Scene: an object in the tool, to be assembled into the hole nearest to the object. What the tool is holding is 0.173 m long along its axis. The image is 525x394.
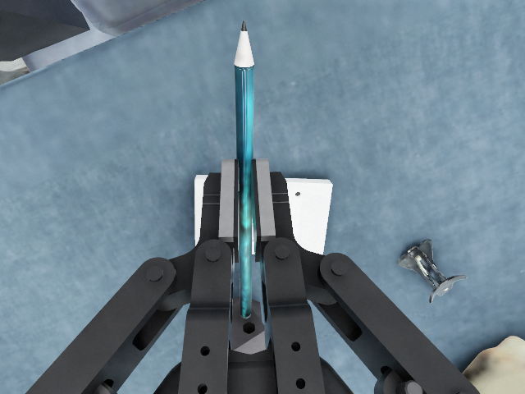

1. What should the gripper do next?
Move the object 2.1 mm to the right and 7.4 mm nearer to the camera. Then push it straight in.
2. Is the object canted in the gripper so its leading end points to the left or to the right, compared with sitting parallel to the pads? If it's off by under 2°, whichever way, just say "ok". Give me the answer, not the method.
ok
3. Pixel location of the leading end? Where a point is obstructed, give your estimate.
(245, 314)
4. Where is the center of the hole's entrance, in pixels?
(248, 327)
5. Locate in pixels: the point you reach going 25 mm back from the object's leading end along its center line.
(245, 291)
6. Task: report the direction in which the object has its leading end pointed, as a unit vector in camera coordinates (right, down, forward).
[-0.03, 0.76, 0.65]
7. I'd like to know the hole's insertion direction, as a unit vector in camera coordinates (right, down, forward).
[-0.03, 0.78, 0.63]
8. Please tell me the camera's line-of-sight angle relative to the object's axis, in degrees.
31
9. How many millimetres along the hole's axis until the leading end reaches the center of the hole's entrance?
3.1 mm
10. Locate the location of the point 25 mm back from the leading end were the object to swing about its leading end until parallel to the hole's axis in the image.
(245, 290)
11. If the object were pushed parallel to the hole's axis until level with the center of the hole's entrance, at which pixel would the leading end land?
(245, 317)
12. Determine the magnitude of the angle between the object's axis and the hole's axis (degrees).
1
